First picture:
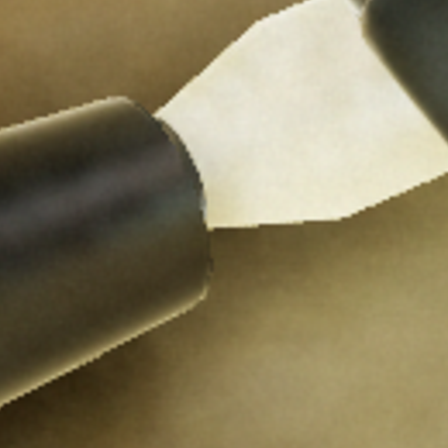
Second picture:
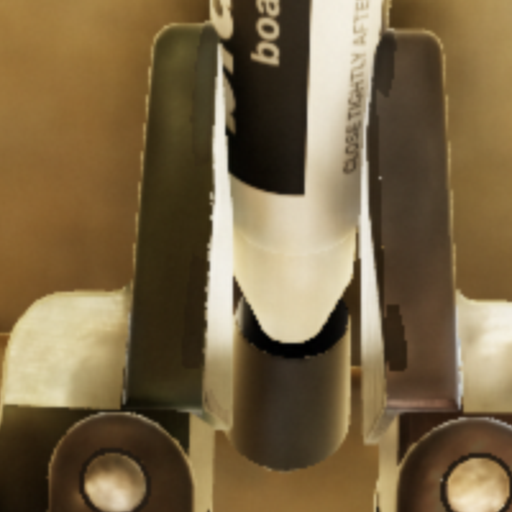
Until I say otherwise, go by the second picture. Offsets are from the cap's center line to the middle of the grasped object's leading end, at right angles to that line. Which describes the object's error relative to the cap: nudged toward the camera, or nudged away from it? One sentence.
It's nudged toward the camera.
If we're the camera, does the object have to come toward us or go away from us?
away from us
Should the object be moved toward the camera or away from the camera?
away from the camera
